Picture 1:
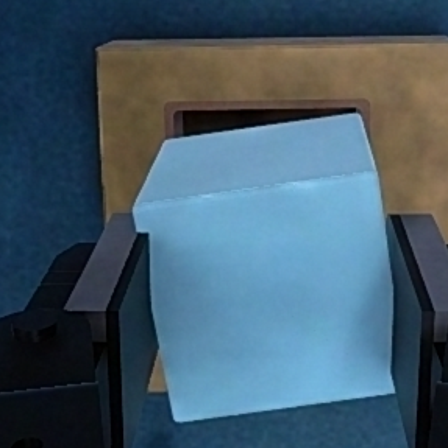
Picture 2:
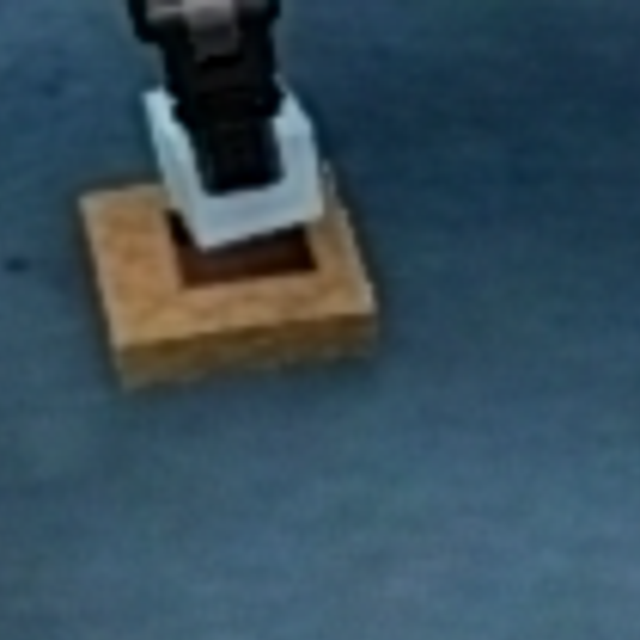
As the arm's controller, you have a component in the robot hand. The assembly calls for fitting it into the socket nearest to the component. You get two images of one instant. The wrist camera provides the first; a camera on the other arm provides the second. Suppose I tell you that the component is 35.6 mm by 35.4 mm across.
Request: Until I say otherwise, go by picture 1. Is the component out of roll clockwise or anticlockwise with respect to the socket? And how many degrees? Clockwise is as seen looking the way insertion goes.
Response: 7° anticlockwise
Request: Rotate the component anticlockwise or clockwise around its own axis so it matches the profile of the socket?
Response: clockwise
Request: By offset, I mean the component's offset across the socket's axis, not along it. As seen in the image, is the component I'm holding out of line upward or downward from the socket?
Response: upward
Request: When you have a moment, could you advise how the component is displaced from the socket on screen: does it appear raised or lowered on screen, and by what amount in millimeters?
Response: Raised, 1.5 mm
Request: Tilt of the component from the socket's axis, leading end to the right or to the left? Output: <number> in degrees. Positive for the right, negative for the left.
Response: 0
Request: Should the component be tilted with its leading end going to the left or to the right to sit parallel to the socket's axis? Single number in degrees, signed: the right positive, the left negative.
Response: 0
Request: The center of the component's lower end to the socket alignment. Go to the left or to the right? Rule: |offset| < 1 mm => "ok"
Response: left
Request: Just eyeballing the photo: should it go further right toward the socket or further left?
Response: It should go further left.
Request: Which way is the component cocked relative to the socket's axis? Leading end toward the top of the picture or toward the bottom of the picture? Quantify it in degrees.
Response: 5° up
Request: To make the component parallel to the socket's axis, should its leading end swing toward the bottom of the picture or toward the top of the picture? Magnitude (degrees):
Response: 5° down
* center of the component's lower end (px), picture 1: (276, 217)
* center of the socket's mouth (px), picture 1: (269, 199)
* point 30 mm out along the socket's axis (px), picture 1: (265, 241)
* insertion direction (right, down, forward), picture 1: [-0.02, -0.16, 0.99]
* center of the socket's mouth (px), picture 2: (239, 239)
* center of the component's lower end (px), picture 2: (243, 197)
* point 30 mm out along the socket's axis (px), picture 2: (235, 169)
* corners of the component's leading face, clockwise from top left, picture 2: (164, 181), (284, 148), (324, 217), (200, 250)
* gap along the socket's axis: 19.5 mm
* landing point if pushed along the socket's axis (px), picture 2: (246, 242)
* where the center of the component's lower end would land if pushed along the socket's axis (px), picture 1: (277, 192)
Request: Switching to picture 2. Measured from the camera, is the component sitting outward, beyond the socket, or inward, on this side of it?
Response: Inward
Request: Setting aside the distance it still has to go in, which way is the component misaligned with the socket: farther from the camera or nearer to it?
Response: Nearer
